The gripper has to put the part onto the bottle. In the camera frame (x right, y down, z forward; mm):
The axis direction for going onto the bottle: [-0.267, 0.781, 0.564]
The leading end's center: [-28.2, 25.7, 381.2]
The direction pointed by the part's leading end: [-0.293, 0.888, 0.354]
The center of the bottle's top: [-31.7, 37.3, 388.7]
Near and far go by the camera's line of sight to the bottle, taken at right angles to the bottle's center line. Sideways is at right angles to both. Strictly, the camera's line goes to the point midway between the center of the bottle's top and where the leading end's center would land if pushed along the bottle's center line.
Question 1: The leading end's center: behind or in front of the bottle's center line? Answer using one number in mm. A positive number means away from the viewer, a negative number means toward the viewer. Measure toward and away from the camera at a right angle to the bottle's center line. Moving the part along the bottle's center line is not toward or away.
+0.6
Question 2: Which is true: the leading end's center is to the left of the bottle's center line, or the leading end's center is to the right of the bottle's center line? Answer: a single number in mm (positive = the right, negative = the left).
-0.4
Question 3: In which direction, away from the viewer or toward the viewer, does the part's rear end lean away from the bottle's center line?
Away
